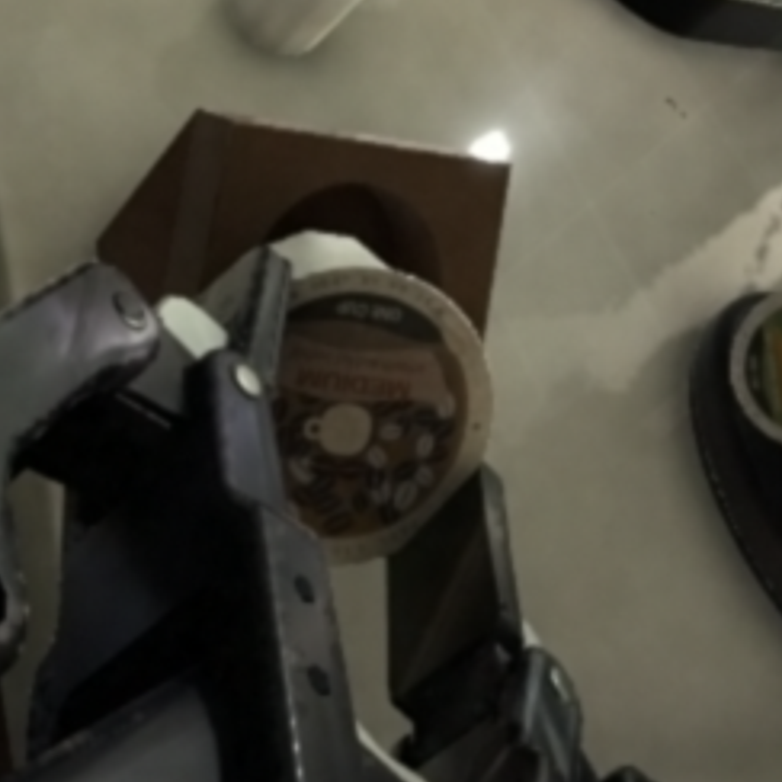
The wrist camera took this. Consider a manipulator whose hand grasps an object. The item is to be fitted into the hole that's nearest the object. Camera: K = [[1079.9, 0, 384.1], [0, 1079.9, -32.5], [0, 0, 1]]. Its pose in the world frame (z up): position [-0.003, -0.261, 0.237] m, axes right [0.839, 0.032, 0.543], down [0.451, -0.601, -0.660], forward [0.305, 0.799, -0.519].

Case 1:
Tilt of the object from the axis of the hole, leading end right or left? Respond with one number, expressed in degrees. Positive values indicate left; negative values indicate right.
-10
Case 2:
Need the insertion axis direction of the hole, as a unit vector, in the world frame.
[0.00, 0.70, -0.71]
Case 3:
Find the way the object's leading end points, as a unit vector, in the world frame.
[0.11, 0.80, -0.58]
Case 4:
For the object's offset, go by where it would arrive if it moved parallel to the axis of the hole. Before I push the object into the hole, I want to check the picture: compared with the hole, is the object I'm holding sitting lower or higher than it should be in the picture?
lower
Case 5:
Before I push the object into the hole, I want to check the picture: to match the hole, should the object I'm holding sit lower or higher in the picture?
higher
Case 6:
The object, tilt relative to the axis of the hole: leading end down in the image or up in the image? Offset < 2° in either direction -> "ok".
Up
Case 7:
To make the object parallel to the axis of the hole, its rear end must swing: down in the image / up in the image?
Up
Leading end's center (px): (311, 318)
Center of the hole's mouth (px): (348, 285)
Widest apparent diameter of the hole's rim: 211 px
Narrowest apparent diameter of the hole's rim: 187 px
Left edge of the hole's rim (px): (248, 295)
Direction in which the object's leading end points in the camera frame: [-0.20, -0.05, 0.98]
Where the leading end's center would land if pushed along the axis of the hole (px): (304, 312)
